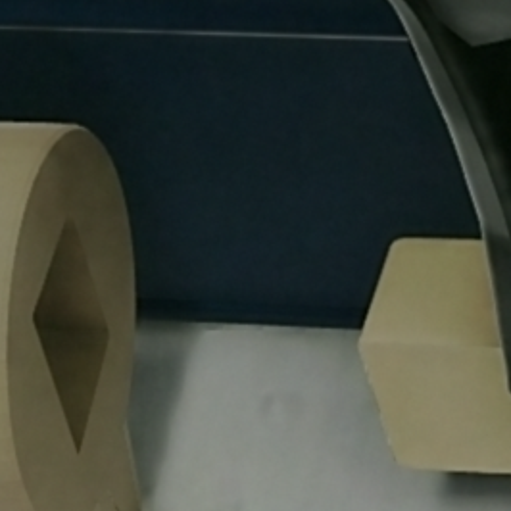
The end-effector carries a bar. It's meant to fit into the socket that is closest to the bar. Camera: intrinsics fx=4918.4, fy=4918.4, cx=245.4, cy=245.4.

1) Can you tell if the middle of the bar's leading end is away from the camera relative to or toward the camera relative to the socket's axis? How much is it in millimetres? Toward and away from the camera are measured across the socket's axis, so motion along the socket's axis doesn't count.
away, 9.8 mm
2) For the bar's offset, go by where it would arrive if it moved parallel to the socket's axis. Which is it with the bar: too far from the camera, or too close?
Too far from the camera, 9.8 mm.
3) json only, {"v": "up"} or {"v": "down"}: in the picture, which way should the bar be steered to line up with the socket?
{"v": "up"}
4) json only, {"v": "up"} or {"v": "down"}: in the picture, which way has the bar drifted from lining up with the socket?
{"v": "down"}
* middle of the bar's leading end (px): x=388, y=350
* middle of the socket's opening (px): x=73, y=330
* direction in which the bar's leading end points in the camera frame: [-0.96, -0.02, 0.29]
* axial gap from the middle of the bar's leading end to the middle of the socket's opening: 30.6 mm
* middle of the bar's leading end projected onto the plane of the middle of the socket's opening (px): x=103, y=338
